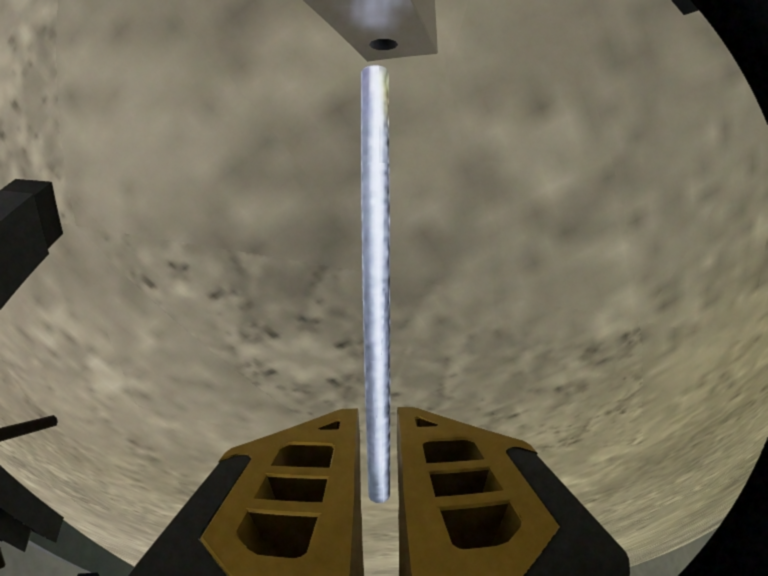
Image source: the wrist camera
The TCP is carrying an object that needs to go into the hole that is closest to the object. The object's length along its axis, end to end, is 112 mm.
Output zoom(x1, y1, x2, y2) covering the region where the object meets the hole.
zoom(260, 0, 480, 220)
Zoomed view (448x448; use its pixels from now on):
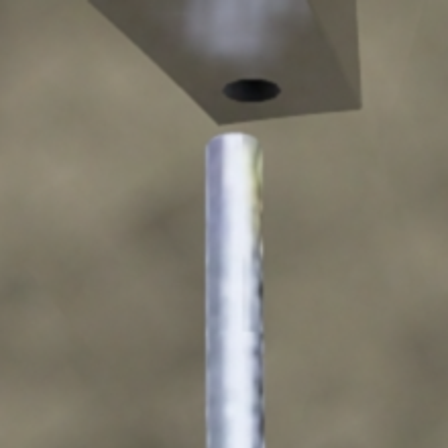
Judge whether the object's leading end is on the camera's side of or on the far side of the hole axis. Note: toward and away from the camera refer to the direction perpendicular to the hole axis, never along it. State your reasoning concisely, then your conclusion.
Leading end at [233, 141], hole at [251, 90]
Gap along the axis ≈ 8.4 mm
Pushed straight in, it lands at [233, 76]
Its miss has a component of 14.2 px towards the camera
Scale that way ≈ 3.56 px/mm
Offset = 14.2 / 3.56 = 4.0 mm
Answer: camera's side
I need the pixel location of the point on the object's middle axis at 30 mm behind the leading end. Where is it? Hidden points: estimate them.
[235, 402]
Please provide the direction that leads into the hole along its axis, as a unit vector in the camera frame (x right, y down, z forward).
[-0.01, -0.98, -0.19]
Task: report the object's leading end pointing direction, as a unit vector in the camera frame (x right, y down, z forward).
[-0.01, -0.98, -0.20]
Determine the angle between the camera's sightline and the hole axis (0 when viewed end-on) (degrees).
64°
